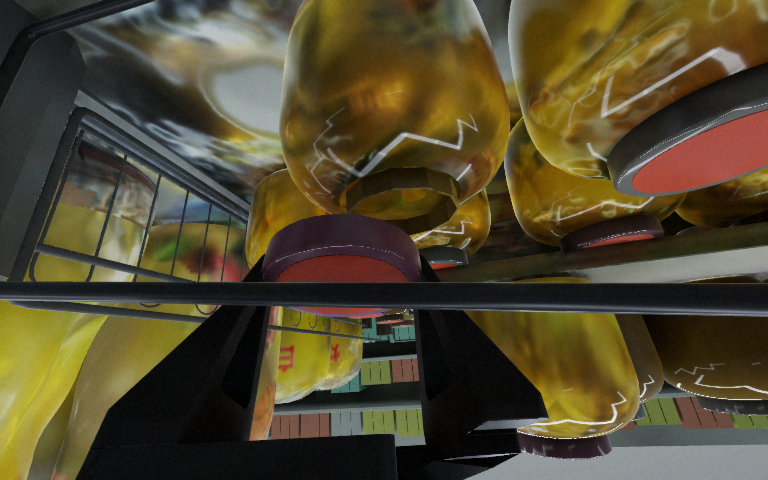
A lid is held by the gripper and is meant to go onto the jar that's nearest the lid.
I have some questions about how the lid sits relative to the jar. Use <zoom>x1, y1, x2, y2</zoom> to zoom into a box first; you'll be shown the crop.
<zoom>100, 20, 520, 440</zoom>
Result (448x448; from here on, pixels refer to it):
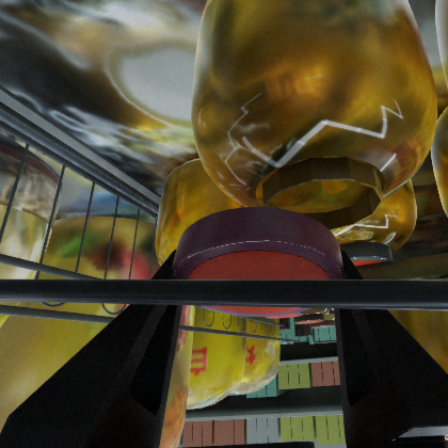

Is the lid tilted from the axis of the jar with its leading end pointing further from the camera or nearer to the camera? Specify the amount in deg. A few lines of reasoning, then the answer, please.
If it were straight, the lid would be seen about 73° from end-on
It's seen about 59° from end-on
Its tail end leans 73 - 59 = 14° nearer to the camera, so its leading end points further from the camera
So: 14° further

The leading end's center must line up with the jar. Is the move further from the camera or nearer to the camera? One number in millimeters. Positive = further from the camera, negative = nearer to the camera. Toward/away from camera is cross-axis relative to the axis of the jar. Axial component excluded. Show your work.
Leading end at x=261, y=258, jar at x=322, y=209
Gap along the axis ≈ 26.4 mm
Pushed straight on, it lands at x=259, y=206
Its miss has a component of 7.9 px nearer to the camera
Scale that way ≈ 0.87 px/mm
Offset = 7.9 / 0.87 = 9.1 mm
So: 9.1

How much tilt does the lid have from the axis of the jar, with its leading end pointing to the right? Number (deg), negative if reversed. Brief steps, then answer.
Leading end at x=261, y=258
10 mm back along its center line: x=260, y=277
If it were straight, that would be at x=262, y=279
The difference has a component of 0.5 px to the left
At about 2.26 px/mm, that's 0.5 / 2.26 = 0.2 mm
Its tail end leans asin(0.2 / 10) = 1° that way, so its leading end points to the right
So: 1

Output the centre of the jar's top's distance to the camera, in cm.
16.4 cm

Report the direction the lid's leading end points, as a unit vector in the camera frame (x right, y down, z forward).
[-0.05, -0.81, 0.58]
